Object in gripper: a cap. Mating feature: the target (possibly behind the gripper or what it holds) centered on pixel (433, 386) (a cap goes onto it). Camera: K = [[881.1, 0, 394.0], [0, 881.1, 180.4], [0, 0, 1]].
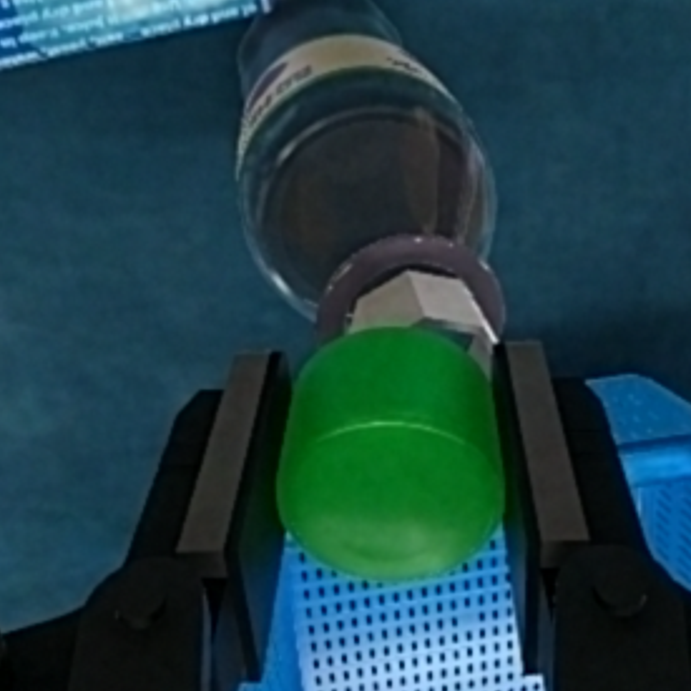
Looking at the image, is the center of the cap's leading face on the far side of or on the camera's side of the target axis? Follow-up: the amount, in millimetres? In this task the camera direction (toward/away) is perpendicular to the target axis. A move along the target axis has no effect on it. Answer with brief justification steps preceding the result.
Leading end at (393, 411), target at (433, 386)
Gap along the axis ≈ 5.6 mm
Pushed straight on, it lands at (387, 390)
Its miss has a component of 10.9 px towards the camera
Scale that way ≈ 5.35 px/mm
Offset = 10.9 / 5.35 = 2.0 mm
Final answer: Camera's side, 2.0 mm
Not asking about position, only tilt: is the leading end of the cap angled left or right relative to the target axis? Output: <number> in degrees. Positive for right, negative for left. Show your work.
Leading end at (393, 411)
10 mm back along its center line: (391, 458)
If it were straight, that would be at (404, 453)
The difference has a component of 13.8 px left
At about 7.17 px/mm, that's 13.8 / 7.17 = 1.9 mm
Its rear end leans asin(1.9 / 10) = 11° that way, so its leading end points right
Final answer: +11
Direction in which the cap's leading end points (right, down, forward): [0.02, -0.43, 0.90]
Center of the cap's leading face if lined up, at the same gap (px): (441, 407)
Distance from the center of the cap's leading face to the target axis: 7.4 mm
